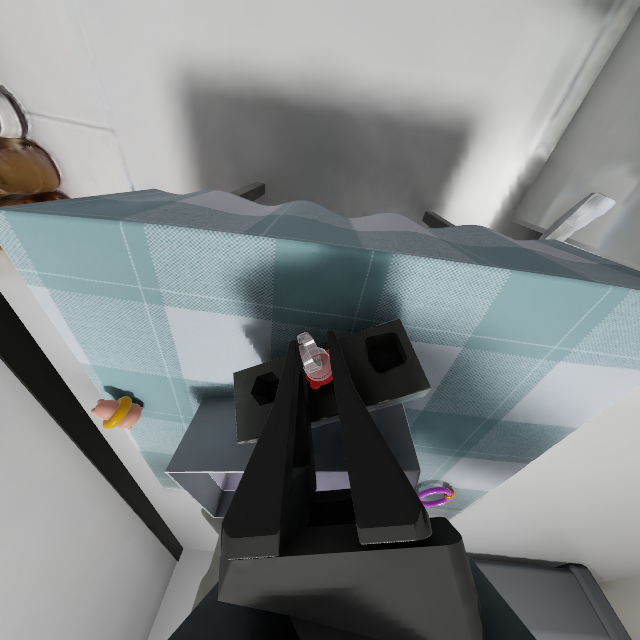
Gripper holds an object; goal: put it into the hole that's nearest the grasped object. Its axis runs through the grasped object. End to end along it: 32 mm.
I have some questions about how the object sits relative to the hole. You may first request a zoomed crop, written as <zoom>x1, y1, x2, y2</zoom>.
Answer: <zoom>280, 320, 380, 420</zoom>
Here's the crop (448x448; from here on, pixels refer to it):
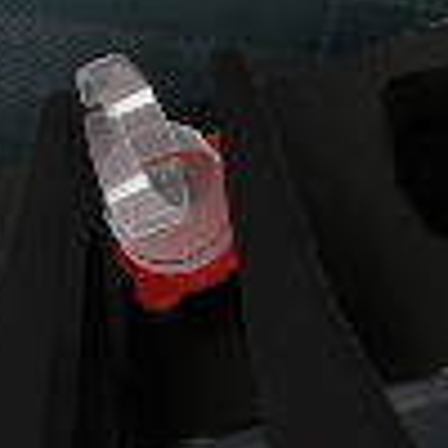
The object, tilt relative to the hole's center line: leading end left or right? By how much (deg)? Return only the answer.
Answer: 3 degrees right
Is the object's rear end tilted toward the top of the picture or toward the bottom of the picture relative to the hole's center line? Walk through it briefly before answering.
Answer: Leading end at (189, 220)
30 mm back along its center line: (105, 110)
If it were straight, that would be at (116, 153)
The difference has a component of 45.5 px toward the top of the picture
At about 9.02 px/mm, that's 45.5 / 9.02 = 5.0 mm
Its rear end leans asin(5.0 / 30) = 10° that way, so its leading end points toward the bottom of the picture
So: Up
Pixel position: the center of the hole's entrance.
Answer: (193, 226)
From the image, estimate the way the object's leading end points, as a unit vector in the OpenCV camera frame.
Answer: [0.31, 0.55, 0.78]
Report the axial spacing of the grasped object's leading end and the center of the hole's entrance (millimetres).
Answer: 3.3
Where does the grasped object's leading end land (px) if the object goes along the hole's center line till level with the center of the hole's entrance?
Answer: (195, 226)
